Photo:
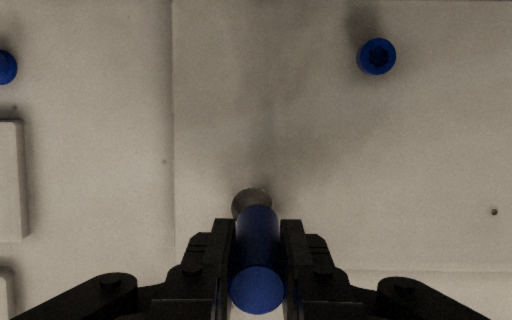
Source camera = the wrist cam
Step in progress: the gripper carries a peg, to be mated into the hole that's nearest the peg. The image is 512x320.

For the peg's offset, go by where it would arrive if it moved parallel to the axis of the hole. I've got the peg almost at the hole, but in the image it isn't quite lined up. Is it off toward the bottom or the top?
bottom
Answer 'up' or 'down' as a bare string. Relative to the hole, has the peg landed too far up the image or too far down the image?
down
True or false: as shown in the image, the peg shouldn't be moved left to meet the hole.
False
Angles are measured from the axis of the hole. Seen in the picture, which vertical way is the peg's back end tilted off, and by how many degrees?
Down, 7°
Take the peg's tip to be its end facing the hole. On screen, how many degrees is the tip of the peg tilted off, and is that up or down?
7°, up
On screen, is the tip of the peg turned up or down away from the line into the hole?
up
